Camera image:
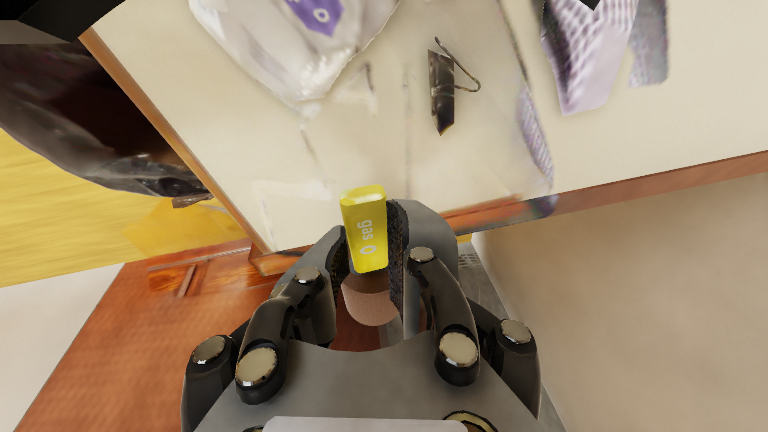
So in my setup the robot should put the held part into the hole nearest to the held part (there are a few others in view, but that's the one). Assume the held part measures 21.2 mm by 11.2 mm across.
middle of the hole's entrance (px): [371, 262]
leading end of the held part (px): [371, 264]
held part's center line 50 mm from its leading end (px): [364, 210]
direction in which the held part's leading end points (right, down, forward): [0.03, 0.65, 0.76]
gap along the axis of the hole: 0.002 m
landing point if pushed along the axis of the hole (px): [371, 265]
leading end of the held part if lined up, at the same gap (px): [371, 260]
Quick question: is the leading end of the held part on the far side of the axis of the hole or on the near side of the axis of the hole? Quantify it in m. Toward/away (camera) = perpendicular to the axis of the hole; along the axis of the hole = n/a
near side, 0.003 m
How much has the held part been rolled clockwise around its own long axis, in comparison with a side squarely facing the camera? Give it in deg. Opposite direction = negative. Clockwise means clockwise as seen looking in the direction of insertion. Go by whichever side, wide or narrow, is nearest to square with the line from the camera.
-5
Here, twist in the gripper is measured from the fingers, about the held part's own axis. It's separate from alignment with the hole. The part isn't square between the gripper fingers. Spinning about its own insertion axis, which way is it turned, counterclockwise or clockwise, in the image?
counterclockwise
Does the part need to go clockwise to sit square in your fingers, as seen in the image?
Yes
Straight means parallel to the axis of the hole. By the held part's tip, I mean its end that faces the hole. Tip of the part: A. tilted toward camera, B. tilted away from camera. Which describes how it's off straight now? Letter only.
B
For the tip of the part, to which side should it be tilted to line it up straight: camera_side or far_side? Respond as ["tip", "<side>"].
["tip", "camera_side"]
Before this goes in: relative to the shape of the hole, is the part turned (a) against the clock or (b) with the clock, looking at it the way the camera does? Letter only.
a
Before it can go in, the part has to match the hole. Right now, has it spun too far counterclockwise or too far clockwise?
counterclockwise
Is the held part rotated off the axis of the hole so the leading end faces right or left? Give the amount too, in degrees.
right, 1 degree
